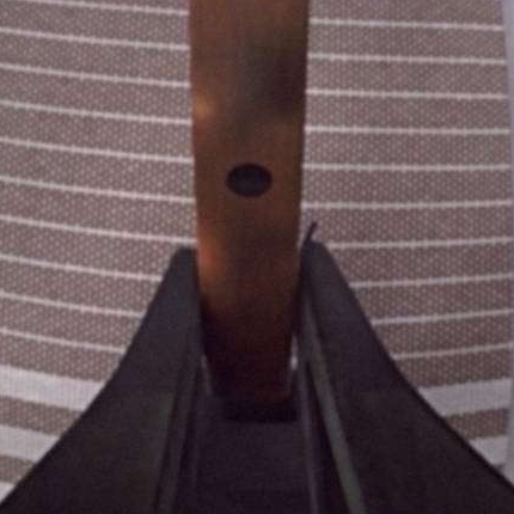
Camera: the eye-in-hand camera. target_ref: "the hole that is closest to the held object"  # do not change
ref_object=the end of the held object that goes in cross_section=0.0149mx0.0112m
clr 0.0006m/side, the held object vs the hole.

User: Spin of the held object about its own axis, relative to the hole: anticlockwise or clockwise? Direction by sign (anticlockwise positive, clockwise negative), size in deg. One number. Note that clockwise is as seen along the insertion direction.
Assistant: 0
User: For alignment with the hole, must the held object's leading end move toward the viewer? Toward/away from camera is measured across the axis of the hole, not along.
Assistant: No
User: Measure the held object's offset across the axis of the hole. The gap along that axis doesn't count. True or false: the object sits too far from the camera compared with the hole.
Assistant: False
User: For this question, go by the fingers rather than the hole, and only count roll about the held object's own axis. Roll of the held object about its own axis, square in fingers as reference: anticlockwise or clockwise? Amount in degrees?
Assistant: Clockwise, 2°
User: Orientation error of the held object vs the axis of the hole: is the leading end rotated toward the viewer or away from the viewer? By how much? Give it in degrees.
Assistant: Away, 13°
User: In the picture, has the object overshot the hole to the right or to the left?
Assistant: It has overshot to the left.
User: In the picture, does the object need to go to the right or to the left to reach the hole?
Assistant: It needs to go to the right.
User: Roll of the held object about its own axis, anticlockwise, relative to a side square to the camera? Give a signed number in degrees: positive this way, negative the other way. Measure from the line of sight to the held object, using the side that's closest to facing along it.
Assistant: 0
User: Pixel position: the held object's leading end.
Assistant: (248, 380)
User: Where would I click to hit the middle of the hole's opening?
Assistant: (258, 401)
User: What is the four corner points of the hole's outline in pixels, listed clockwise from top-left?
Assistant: (221, 380), (296, 381), (298, 423), (218, 422)
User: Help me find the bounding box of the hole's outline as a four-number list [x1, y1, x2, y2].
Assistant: [218, 380, 298, 423]
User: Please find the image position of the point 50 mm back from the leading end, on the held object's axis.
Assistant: (252, 204)
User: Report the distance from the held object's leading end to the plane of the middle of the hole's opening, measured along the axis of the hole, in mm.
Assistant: 15.2 mm
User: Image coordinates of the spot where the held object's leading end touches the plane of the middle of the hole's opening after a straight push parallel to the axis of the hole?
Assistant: (247, 426)
